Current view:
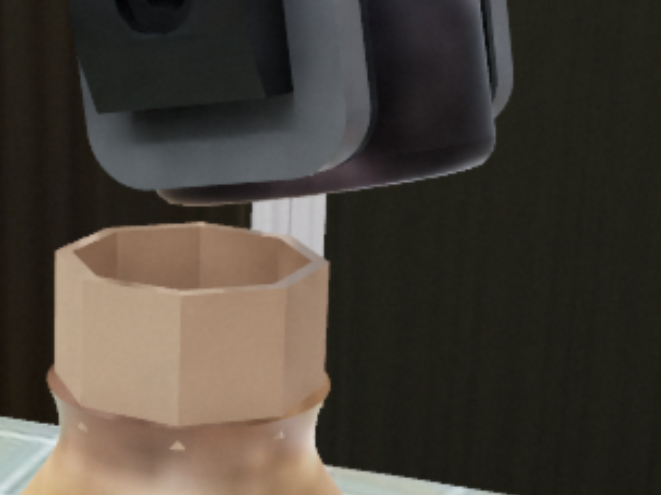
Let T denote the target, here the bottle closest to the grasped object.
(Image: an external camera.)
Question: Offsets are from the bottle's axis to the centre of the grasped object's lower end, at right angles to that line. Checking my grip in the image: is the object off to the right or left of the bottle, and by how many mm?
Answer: Right, 12 mm
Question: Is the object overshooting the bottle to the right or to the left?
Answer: right
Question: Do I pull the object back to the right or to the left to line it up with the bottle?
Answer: left
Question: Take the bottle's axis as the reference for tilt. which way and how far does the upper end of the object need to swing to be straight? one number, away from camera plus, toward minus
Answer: -10°
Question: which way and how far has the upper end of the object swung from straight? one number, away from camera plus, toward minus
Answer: +10°
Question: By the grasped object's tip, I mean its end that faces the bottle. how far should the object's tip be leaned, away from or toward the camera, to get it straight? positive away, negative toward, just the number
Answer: +10°
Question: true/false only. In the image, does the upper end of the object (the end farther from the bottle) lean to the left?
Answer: true
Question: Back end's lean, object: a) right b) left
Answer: b
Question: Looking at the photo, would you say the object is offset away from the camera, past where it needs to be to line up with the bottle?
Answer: No
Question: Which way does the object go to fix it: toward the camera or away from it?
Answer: Away from the camera, 5 mm.
